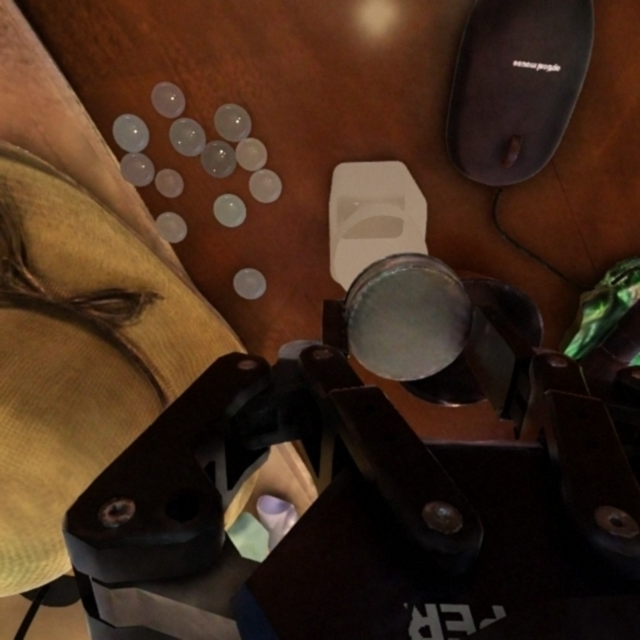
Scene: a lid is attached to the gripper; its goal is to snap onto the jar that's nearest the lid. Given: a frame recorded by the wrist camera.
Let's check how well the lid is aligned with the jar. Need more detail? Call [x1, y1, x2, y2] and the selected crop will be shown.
[280, 160, 530, 410]
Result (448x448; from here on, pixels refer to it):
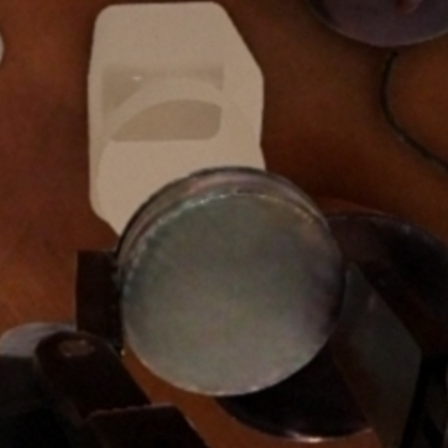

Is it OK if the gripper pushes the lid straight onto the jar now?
No. Swing the lid's back end 4° left and 2° away from the camera, pivoting on its leading end. Move the lid 4.3 mm left and 7.5 mm toward the camera. Then slide it straight on.
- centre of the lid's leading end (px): (221,273)
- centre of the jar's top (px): (180,182)
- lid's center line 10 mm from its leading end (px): (230,295)
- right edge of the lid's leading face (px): (333,246)
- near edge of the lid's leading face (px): (199,168)
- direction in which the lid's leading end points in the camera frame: [-0.01, -0.43, 0.90]
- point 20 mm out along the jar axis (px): (187,219)
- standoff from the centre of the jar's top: 31.7 mm
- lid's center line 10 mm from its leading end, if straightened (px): (227,298)
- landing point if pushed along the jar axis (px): (205,207)
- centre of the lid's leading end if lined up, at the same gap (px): (192,244)
